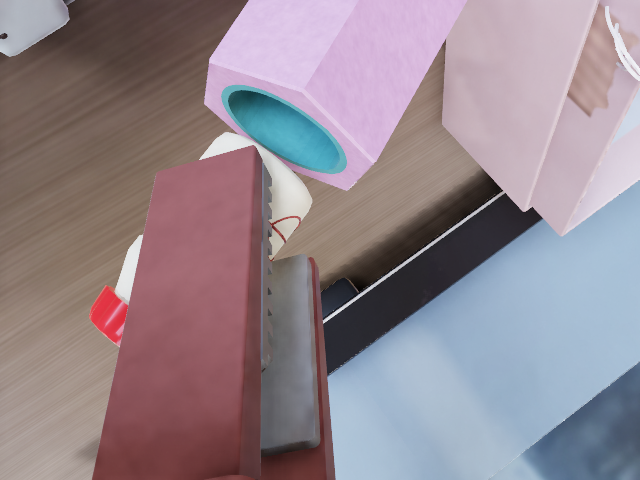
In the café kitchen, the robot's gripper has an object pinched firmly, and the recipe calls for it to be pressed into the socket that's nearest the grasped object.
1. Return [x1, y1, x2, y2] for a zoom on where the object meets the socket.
[190, 50, 390, 250]
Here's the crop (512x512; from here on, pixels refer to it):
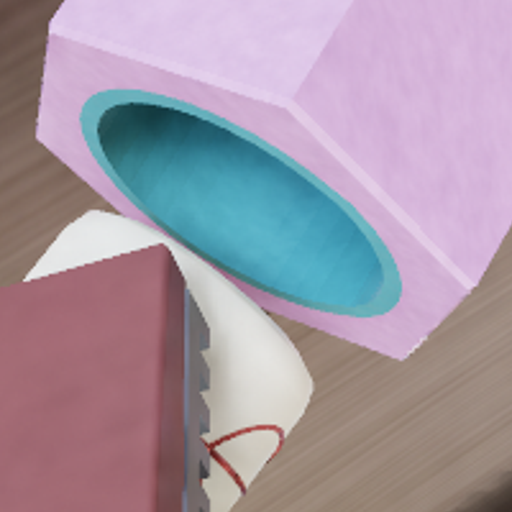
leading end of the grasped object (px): (207, 294)
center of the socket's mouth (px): (239, 209)
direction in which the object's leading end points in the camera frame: [0.60, -0.79, 0.15]
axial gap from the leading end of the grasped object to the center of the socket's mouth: 4.9 mm
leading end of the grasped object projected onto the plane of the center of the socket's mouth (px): (238, 243)
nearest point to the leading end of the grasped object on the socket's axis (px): (207, 262)
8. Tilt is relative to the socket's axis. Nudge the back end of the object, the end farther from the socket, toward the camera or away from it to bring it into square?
Toward the camera
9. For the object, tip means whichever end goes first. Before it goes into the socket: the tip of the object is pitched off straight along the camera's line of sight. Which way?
Toward the lens
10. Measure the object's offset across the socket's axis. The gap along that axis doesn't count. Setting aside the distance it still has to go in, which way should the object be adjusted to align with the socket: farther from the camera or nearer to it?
Nearer
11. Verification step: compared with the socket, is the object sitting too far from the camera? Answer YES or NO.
YES
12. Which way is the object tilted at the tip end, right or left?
Right
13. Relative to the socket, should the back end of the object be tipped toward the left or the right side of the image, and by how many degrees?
Toward the right side, 6.3 degrees
